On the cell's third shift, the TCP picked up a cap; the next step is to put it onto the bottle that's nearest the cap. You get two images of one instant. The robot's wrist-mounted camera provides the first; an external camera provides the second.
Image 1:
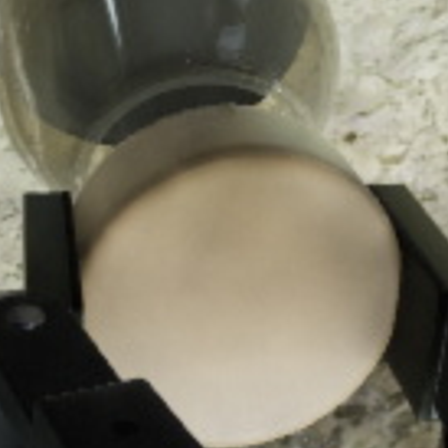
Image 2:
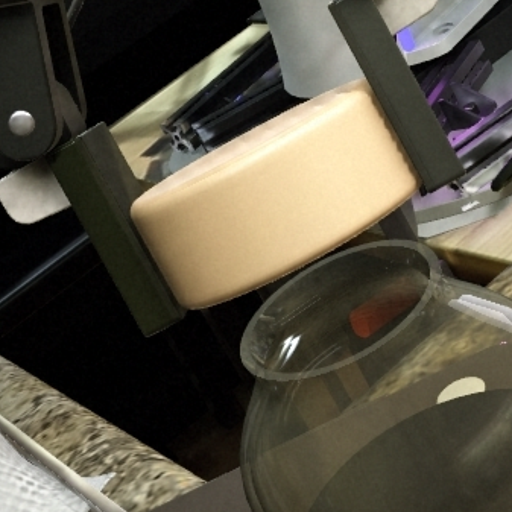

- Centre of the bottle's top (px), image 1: (196, 174)
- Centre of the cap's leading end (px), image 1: (216, 248)
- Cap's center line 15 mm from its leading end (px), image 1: (234, 293)
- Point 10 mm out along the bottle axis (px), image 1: (207, 213)
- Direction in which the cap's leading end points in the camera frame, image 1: [-0.04, -0.34, 0.94]
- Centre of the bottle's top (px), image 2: (338, 306)
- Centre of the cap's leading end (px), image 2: (306, 242)
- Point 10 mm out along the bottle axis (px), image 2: (315, 263)
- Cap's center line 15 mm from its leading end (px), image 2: (266, 169)
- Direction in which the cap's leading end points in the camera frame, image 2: [0.47, 0.87, 0.12]
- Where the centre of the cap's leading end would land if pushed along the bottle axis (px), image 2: (343, 310)
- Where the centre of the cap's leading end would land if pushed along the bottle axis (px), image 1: (199, 185)
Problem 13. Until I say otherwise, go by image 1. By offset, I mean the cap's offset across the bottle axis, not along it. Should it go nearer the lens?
Yes
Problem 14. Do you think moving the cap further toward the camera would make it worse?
No
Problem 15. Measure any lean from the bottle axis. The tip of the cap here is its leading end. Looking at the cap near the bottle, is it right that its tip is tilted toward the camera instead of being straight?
No
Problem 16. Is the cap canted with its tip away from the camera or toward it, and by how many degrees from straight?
Tip away from the camera, 17°
